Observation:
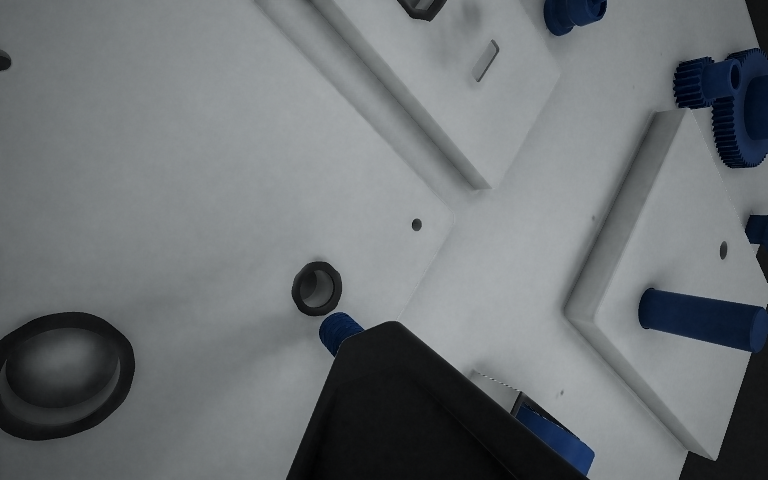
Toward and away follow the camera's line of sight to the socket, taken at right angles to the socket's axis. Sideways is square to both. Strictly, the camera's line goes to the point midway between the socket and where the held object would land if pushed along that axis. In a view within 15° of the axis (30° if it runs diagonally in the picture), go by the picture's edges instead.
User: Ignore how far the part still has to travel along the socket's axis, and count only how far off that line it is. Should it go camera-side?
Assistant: Yes.
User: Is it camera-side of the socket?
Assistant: No.
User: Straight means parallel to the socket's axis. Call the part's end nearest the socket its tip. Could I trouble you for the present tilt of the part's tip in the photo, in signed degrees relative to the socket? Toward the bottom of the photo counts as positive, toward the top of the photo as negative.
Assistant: -8°
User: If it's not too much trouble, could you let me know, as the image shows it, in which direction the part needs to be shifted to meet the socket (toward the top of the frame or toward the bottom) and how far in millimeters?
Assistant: Toward the top of the frame, 6.5 mm
